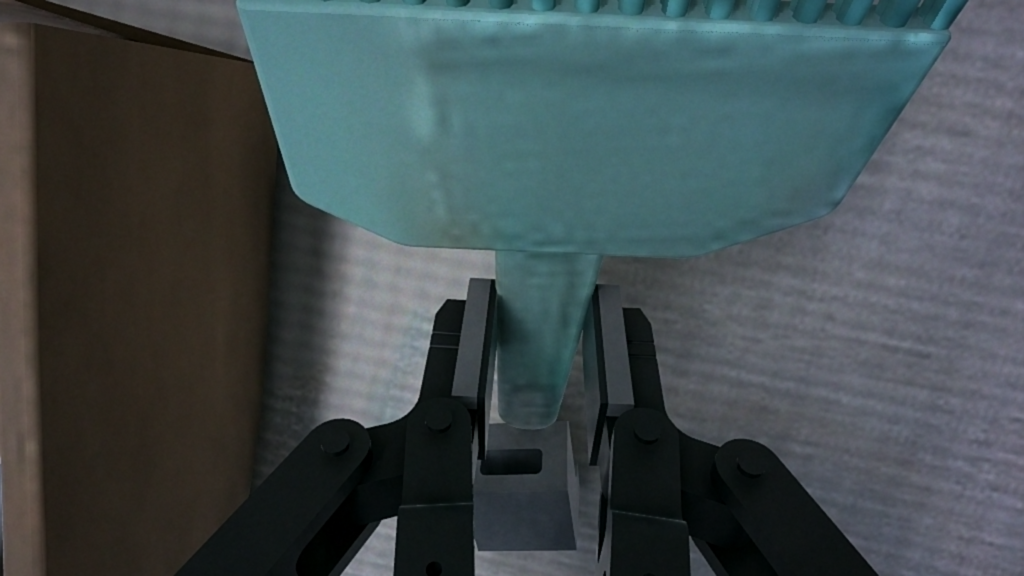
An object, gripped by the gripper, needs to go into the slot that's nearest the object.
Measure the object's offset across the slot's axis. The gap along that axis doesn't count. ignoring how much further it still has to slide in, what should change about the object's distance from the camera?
make it farther
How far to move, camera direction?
4 mm away from the camera.
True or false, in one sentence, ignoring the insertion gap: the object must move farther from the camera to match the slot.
True, it must move farther from the camera.
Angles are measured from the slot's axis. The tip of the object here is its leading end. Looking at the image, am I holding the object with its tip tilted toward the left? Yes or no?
Yes
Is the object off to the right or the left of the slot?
It's off to the right.
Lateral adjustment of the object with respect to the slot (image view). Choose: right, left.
Left
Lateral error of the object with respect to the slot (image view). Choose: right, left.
Right
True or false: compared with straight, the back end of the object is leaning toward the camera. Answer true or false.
true
